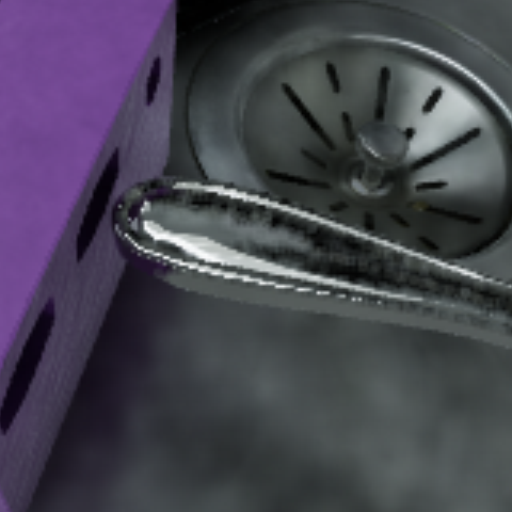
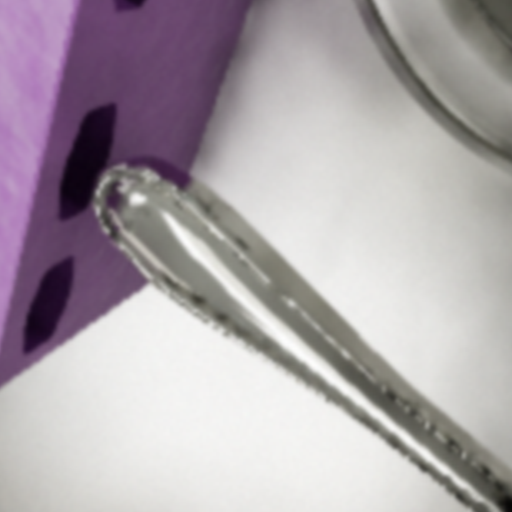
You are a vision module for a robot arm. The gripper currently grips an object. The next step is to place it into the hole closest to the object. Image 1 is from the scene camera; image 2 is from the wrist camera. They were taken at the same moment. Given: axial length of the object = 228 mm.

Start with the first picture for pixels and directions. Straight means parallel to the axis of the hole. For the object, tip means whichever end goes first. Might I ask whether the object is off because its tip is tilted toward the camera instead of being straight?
No

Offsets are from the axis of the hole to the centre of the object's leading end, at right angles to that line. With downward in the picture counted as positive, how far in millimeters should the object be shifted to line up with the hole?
-1.0 mm

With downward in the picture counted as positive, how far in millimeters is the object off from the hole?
+1.0 mm

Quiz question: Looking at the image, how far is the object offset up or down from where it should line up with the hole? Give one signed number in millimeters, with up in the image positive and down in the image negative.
-1.0 mm

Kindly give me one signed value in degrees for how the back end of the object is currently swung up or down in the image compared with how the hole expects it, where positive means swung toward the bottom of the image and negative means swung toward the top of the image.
-2°

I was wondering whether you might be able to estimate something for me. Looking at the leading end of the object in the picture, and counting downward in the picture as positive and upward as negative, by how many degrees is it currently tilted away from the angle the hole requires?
+2°
